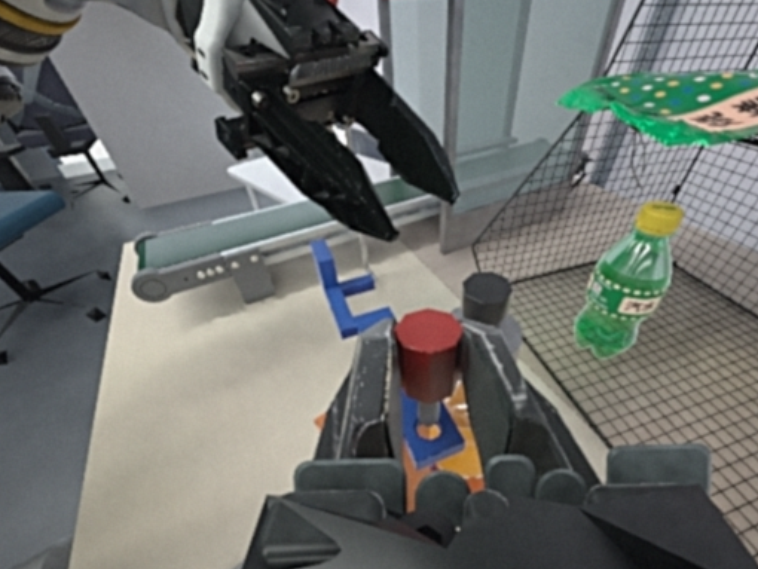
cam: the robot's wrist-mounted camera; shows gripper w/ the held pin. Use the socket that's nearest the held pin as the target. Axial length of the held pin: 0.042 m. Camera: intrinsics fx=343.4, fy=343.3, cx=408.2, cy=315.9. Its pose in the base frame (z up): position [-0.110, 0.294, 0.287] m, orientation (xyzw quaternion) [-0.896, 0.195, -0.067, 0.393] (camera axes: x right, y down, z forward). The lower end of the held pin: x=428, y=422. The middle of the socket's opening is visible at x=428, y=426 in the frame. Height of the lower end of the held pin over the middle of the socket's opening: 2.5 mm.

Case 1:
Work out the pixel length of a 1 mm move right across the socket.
2.9

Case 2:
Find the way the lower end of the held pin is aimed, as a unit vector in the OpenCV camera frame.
[0.03, 0.78, 0.62]

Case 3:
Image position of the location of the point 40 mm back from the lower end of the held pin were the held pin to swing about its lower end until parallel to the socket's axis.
x=429, y=342

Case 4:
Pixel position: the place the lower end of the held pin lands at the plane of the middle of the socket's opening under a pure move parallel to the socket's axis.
x=428, y=426

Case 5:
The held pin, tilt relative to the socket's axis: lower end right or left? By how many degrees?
Right, 0.1 degrees

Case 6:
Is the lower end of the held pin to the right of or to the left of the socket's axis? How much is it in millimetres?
0 mm

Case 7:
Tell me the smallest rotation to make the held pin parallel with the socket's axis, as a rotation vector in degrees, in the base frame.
[4, -2, 0]

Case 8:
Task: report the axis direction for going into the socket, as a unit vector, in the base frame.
[0.00, 0.00, -1.00]

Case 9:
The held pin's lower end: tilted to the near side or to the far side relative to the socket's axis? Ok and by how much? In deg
Near side, 4.5 degrees

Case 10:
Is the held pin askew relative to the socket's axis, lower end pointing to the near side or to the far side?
Near side

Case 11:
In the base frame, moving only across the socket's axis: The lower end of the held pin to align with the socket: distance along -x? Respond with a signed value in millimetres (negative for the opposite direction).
0
